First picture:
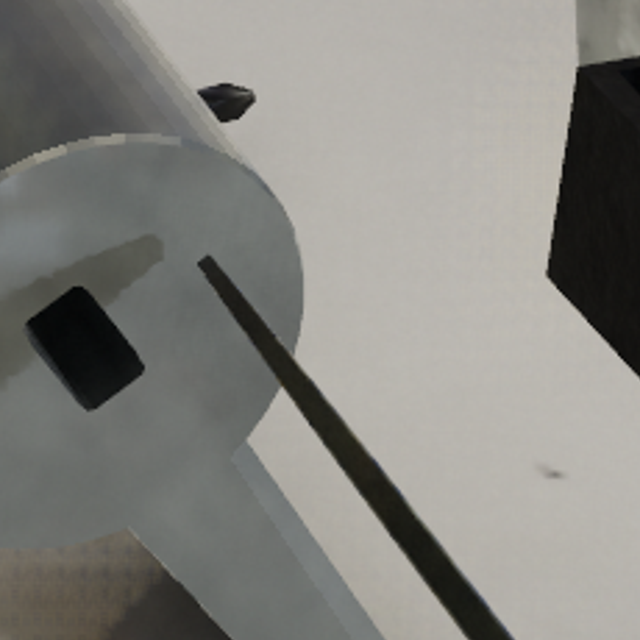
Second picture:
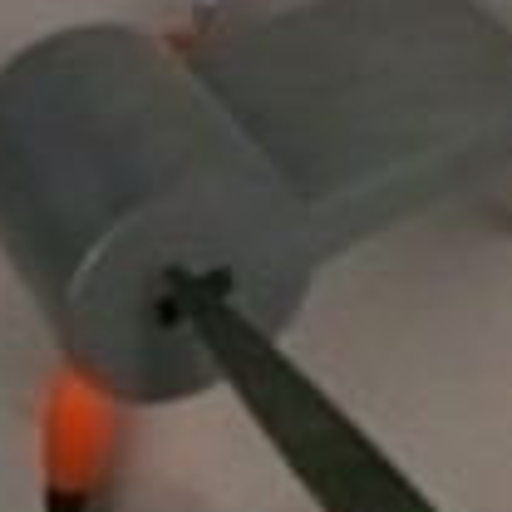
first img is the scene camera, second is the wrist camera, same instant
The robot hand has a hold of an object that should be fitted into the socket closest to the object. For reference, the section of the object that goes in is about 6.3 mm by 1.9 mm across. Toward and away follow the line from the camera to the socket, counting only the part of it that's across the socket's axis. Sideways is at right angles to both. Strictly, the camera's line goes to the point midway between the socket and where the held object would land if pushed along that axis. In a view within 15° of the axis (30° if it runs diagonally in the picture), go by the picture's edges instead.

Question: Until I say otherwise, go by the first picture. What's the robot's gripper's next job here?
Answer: Swing the object's tail end 3° nearer to the camera, pivoting on its leading end. Shift the object 9.3 mm to the left and 3.1 mm further from the camera. Then guide it straight in.

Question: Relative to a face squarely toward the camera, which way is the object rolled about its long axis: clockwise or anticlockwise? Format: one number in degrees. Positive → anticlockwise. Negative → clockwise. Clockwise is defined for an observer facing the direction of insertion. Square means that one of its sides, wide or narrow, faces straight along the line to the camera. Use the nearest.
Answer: 1
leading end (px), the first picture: [207, 264]
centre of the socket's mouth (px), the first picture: [84, 348]
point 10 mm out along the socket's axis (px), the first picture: [145, 436]
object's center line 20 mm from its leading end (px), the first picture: [346, 449]
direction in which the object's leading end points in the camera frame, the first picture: [-0.42, -0.49, 0.76]
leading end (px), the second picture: [169, 270]
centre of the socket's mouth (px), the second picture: [195, 296]
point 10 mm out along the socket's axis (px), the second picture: [237, 352]
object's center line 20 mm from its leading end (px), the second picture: [270, 388]
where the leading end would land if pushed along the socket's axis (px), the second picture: [153, 247]
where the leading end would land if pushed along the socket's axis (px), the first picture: [182, 230]

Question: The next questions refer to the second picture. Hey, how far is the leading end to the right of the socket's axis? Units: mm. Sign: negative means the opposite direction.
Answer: -0.5
